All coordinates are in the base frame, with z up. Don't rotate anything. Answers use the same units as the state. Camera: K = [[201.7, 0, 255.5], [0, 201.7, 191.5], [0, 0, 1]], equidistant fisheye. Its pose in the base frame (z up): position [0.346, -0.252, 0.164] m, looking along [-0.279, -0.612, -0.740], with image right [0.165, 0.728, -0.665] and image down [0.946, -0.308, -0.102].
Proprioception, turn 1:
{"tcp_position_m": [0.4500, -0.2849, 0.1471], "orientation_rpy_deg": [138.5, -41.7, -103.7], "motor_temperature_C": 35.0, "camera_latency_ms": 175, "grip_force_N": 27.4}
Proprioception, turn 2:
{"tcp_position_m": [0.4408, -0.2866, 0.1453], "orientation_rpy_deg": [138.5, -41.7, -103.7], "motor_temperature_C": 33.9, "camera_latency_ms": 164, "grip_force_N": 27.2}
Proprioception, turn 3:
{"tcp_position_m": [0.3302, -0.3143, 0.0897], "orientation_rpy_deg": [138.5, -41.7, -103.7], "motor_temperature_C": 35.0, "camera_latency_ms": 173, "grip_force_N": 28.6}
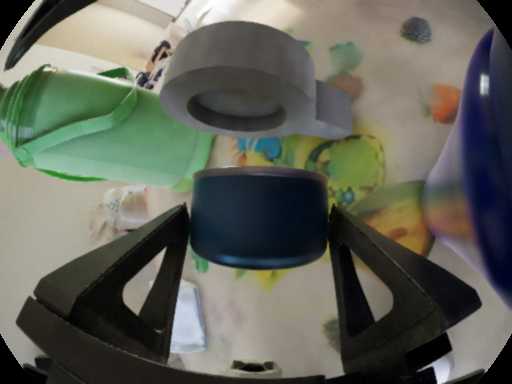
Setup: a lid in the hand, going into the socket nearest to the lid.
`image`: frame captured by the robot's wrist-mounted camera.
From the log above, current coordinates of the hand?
[0.3302, -0.3143, 0.0897]

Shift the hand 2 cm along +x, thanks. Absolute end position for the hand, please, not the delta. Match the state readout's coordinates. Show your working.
Now at [0.3302, -0.3143, 0.0897]
Move by [0.0200, 0.0000, 0.0000]
x: 0.3302 + 0.0200 = 0.3502
y: -0.3143 + 0.0000 = -0.3143
z: 0.0897 + 0.0000 = 0.0897
=> [0.3502, -0.3143, 0.0897]

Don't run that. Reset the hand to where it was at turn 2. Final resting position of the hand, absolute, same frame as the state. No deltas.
[0.4408, -0.2866, 0.1453]
